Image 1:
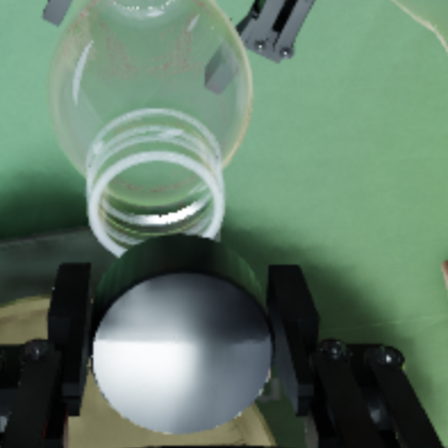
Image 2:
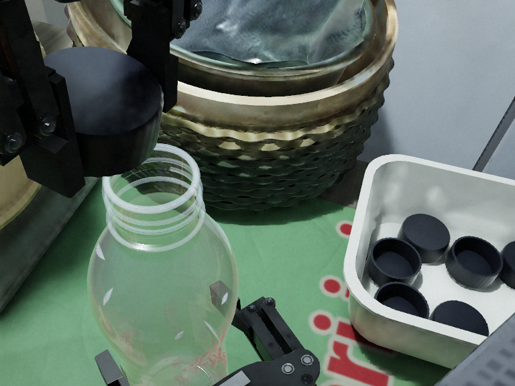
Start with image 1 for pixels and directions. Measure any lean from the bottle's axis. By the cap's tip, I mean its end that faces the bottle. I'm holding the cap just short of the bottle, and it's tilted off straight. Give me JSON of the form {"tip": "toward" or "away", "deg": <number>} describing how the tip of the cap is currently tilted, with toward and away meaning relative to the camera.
{"tip": "away", "deg": 12}
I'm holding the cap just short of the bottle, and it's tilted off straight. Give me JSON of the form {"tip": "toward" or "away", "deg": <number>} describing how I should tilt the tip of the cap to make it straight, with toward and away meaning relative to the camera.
{"tip": "toward", "deg": 12}
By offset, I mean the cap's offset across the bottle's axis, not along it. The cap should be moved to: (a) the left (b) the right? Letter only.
a
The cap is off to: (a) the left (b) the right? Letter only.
b
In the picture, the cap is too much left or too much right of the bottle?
Too much right
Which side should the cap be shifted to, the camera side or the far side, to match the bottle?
The camera side, 17 mm.
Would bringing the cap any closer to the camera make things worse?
No
